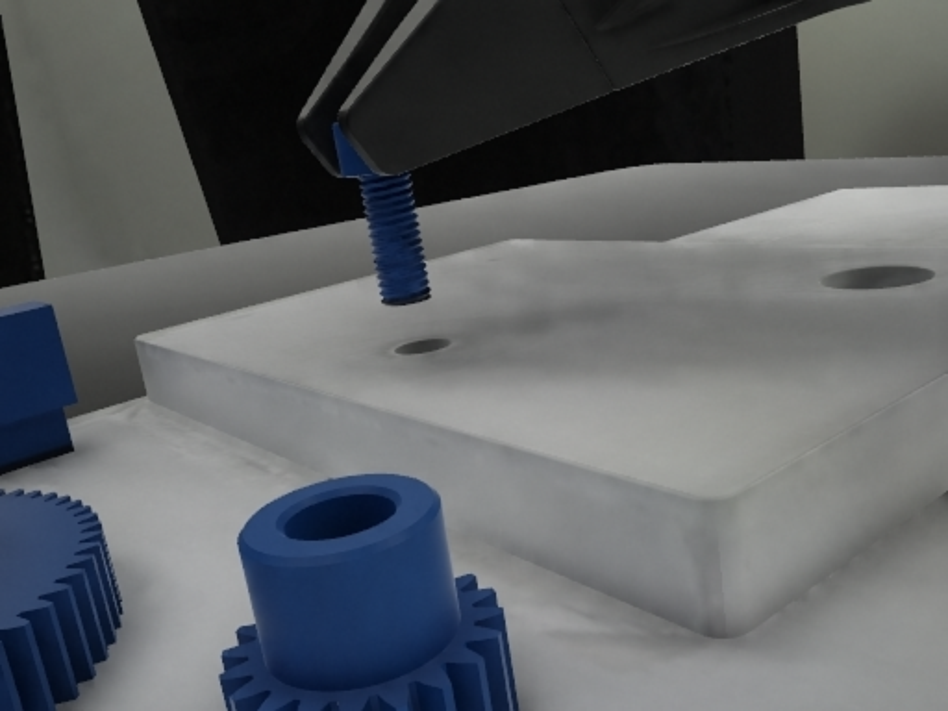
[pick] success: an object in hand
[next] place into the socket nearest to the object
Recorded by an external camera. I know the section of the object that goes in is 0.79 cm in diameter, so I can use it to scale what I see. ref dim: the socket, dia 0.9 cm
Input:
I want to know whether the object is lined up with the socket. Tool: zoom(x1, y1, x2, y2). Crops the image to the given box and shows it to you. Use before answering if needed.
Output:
zoom(290, 130, 570, 410)
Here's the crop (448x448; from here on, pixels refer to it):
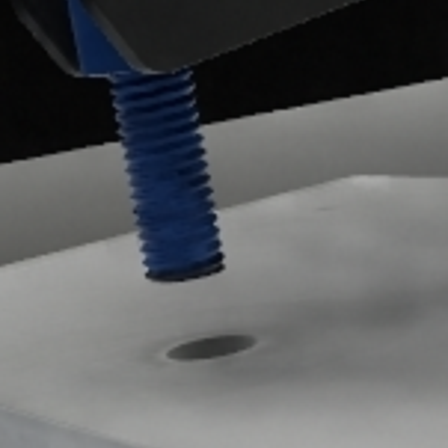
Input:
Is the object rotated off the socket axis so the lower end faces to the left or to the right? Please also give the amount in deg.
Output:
right, 0.7°
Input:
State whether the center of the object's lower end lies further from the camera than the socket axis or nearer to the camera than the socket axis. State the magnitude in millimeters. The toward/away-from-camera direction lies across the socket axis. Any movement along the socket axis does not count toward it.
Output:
nearer, 3 mm
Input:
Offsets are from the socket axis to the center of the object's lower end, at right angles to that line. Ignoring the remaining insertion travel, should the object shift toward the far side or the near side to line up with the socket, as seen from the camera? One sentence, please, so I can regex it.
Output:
It should shift toward the far side.
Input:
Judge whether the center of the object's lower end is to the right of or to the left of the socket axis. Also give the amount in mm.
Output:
left, 1 mm
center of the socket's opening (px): (211, 346)
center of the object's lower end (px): (186, 274)
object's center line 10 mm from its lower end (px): (167, 171)
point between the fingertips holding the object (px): (86, 45)
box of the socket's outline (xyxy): [167, 334, 256, 359]
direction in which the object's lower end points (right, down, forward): [0.16, 0.96, 0.25]
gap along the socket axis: 8 mm
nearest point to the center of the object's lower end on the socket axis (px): (198, 267)
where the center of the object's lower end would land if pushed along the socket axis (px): (199, 354)
